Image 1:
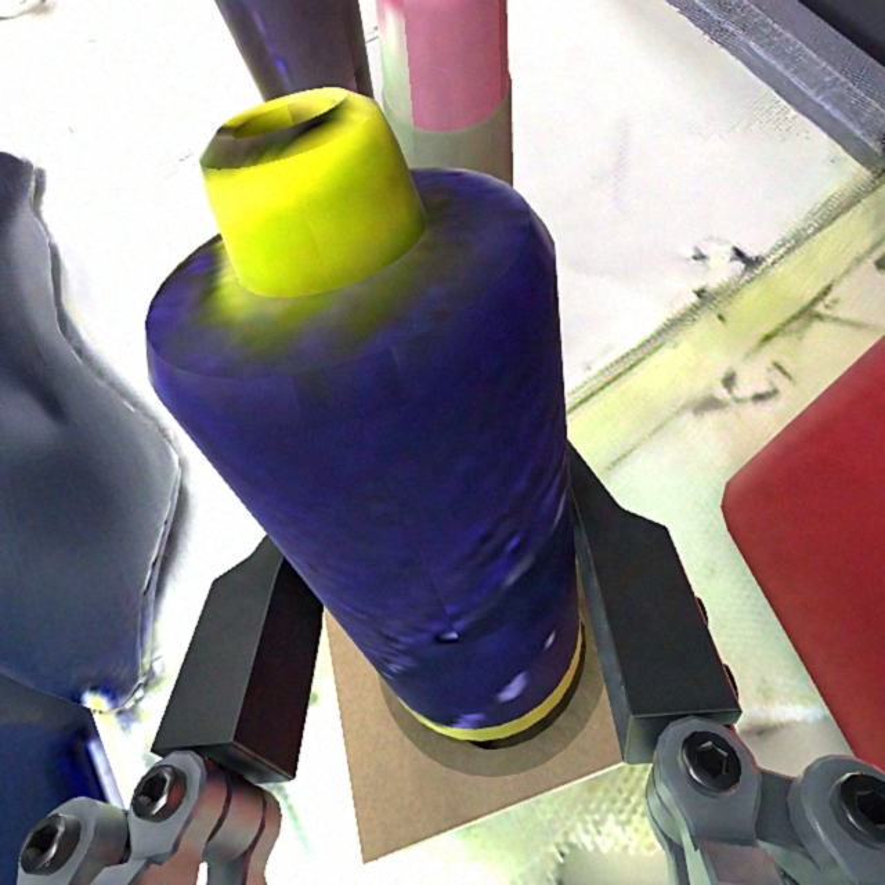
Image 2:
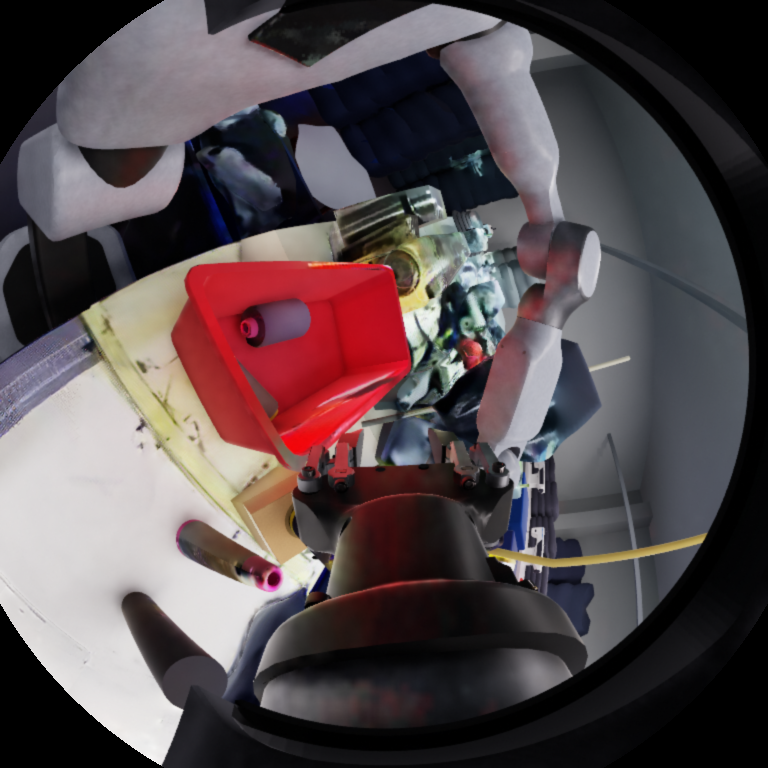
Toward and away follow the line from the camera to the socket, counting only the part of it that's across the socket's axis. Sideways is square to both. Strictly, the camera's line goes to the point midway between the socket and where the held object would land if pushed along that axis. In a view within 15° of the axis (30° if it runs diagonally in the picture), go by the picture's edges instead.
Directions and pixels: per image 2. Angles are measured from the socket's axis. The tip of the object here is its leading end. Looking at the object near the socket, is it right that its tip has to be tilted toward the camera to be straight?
Yes
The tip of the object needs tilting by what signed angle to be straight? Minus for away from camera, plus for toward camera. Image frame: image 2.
+10°
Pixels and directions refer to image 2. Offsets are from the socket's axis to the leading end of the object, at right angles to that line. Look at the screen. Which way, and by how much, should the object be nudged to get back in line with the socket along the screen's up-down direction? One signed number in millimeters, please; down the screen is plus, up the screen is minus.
-0.7 mm
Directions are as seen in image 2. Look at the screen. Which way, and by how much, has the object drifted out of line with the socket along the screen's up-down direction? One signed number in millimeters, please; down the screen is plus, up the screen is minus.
+0.7 mm
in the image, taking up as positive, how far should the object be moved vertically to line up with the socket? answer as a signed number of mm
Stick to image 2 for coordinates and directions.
+0.7 mm
